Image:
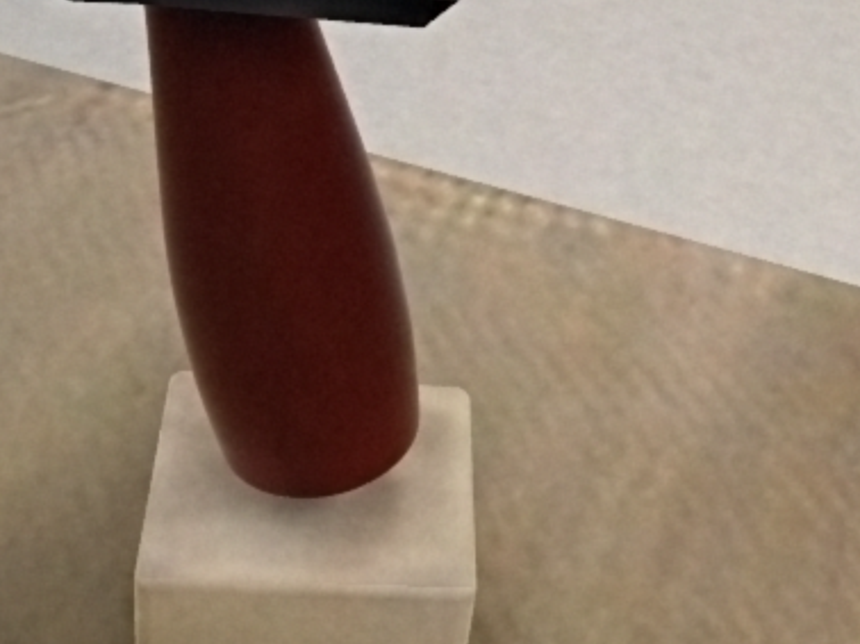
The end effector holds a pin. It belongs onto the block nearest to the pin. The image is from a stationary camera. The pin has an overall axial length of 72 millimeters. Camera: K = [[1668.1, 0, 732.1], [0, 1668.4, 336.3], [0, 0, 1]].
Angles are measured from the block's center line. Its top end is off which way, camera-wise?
Toward the camera.

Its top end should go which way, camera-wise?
Away from the camera.

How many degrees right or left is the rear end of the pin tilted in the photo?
12.0° left.

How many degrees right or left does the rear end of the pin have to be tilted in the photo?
12.0° right.

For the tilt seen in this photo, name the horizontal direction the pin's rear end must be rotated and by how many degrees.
Right, 12.0°
